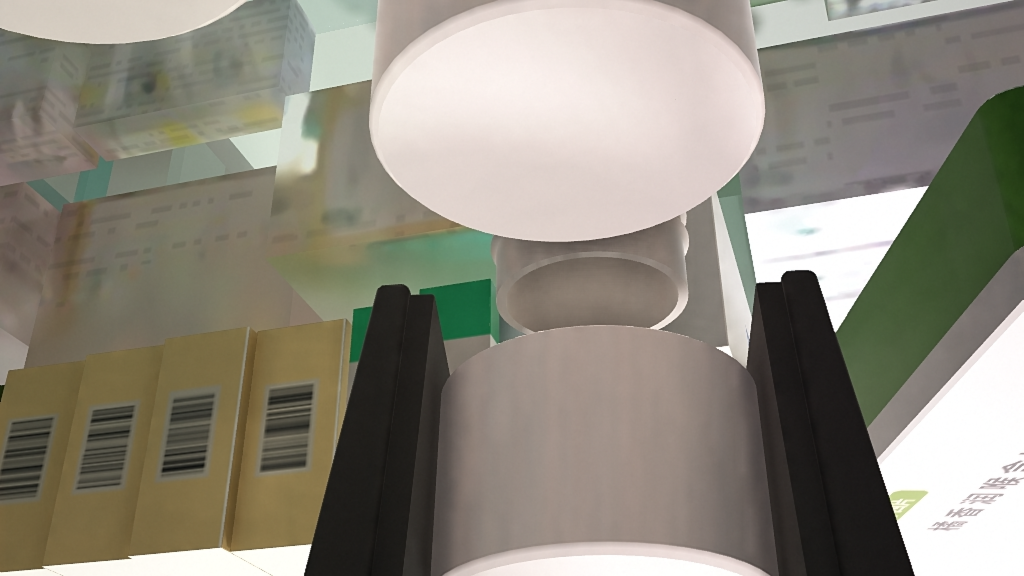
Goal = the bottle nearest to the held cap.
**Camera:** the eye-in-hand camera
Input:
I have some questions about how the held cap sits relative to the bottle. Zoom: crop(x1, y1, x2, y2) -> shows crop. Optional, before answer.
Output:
crop(310, 96, 790, 576)
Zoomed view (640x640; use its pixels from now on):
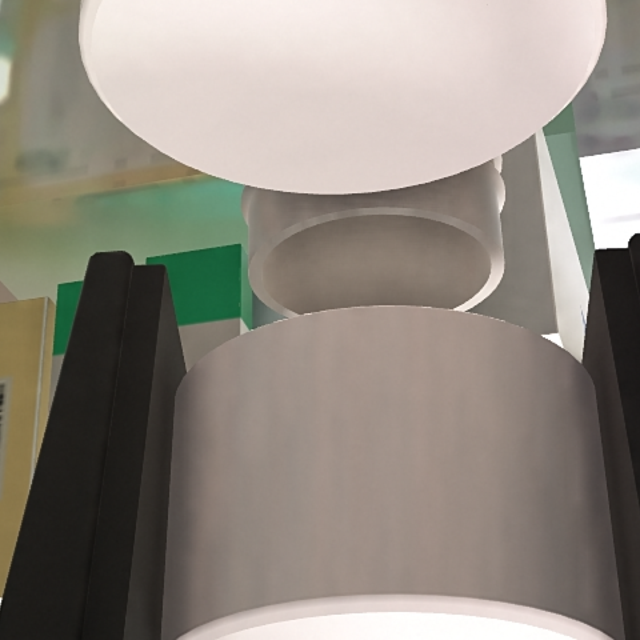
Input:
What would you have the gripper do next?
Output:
Swing the held cap's tail end 3.6° away from the viewer, pivoting on its leading end. Then push it straight on.
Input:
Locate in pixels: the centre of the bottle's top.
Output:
x=375, y=274
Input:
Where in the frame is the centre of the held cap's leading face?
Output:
x=383, y=411
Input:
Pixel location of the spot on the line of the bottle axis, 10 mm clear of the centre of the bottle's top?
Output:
x=379, y=363
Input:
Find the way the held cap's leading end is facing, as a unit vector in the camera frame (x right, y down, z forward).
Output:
[0.02, -0.84, 0.55]
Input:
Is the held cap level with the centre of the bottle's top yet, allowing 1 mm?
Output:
No
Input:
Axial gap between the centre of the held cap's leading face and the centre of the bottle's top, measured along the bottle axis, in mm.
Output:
15 mm
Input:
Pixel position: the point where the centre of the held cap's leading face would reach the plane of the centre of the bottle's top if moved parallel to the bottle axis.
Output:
x=376, y=273
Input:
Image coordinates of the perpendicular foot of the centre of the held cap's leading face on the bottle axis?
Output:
x=382, y=412
